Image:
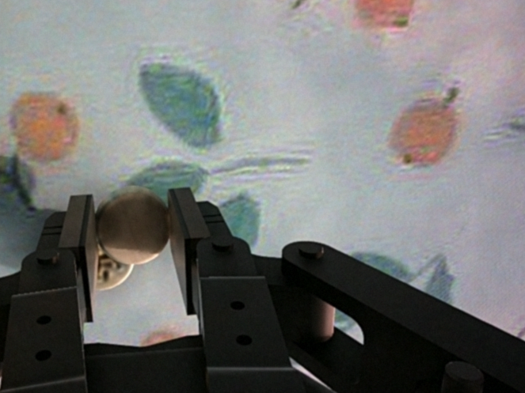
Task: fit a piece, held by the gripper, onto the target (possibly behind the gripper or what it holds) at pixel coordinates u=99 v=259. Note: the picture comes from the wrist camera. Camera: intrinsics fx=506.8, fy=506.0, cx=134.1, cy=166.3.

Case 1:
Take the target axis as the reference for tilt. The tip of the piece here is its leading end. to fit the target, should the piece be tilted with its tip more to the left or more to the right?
left

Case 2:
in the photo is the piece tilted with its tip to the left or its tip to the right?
right

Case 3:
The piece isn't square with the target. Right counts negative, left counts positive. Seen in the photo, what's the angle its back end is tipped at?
3.4°

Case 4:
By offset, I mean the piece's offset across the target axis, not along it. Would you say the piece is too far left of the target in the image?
No

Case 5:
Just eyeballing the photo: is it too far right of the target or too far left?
It's too far right.

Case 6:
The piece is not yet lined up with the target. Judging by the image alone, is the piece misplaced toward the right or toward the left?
Toward the right

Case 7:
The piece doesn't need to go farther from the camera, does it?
Yes, it does.

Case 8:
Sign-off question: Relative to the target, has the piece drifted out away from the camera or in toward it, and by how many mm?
In toward the camera, 13.6 mm

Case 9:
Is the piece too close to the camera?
Yes.

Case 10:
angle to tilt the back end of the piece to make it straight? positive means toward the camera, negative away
-5.2°
